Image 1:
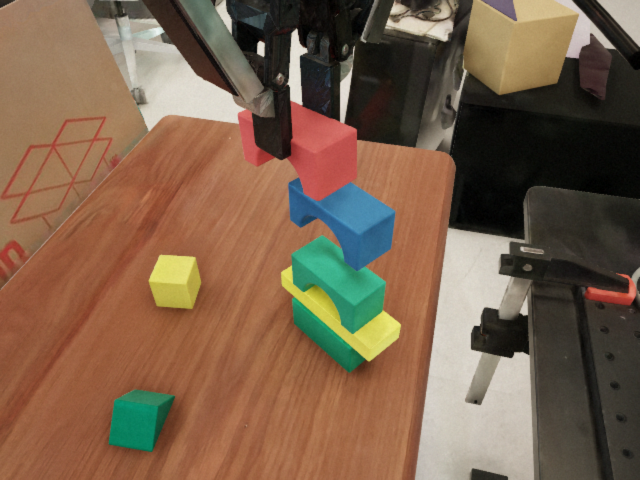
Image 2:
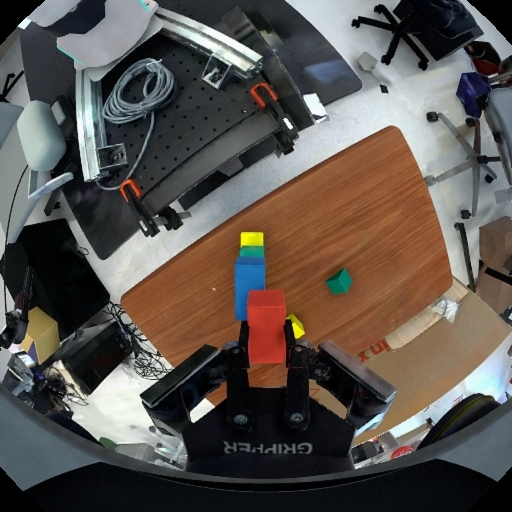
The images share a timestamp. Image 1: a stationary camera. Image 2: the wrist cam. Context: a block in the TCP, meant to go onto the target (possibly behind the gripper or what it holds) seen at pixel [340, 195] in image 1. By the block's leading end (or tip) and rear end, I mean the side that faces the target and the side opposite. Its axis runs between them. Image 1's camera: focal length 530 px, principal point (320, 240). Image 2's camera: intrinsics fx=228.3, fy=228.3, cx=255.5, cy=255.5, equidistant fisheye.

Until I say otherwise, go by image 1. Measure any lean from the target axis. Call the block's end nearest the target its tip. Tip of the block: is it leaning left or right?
Right.

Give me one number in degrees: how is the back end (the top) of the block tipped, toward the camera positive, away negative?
-3°

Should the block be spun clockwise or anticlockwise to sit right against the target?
clockwise

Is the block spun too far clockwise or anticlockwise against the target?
anticlockwise

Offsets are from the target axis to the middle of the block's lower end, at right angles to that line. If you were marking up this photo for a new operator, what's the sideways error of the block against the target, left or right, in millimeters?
Left, 22.7 mm

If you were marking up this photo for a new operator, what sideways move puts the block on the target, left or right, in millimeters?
Right, 22.7 mm
